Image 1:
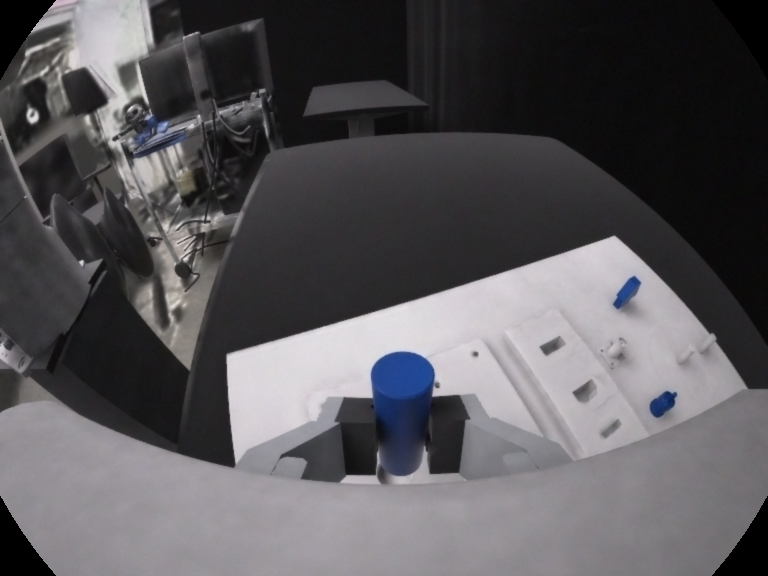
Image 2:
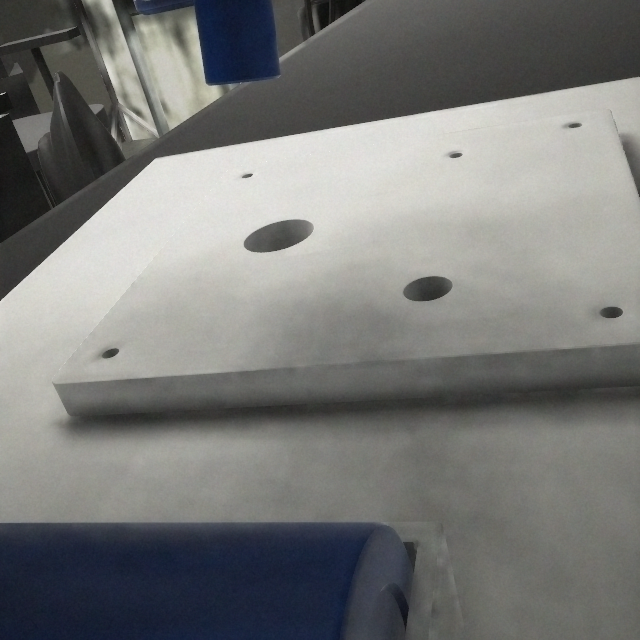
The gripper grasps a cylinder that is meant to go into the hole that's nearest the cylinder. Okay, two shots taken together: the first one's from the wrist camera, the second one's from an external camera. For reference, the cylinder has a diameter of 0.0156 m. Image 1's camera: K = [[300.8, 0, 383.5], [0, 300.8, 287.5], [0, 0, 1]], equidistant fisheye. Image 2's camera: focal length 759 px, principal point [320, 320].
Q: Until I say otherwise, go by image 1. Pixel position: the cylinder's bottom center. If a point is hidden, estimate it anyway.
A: [400, 457]
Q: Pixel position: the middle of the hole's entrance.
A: [394, 472]
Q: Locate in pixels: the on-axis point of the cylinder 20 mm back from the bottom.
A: [401, 431]
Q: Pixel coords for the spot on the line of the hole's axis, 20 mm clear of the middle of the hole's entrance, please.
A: [394, 465]
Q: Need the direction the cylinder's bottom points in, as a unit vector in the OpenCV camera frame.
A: [0.03, 0.84, 0.54]
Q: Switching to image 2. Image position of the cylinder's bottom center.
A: [243, 81]
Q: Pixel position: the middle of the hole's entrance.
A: [278, 235]
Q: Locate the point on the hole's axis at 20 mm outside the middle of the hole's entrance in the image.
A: [255, 152]
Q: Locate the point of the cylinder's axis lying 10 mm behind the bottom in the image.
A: [236, 30]
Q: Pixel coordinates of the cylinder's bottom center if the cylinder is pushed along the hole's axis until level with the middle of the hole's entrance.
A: [286, 235]
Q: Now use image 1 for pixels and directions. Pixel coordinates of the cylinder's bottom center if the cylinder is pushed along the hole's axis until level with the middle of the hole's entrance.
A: [399, 472]
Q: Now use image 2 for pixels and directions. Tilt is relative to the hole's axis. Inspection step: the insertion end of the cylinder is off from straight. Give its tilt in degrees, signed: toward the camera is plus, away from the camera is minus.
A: 10°
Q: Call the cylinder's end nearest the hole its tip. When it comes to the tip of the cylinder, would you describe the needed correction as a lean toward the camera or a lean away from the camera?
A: Away
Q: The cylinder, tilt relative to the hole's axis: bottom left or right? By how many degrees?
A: left, 9°
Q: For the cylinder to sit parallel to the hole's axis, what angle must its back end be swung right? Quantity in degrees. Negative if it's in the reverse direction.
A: -9
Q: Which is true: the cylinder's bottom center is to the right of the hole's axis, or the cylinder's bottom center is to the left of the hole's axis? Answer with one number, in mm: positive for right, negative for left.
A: 1.8
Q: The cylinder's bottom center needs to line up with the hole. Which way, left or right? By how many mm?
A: left, 1.8 mm
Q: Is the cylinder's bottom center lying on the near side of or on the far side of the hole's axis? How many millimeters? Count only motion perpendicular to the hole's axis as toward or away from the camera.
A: near side, 1.6 mm
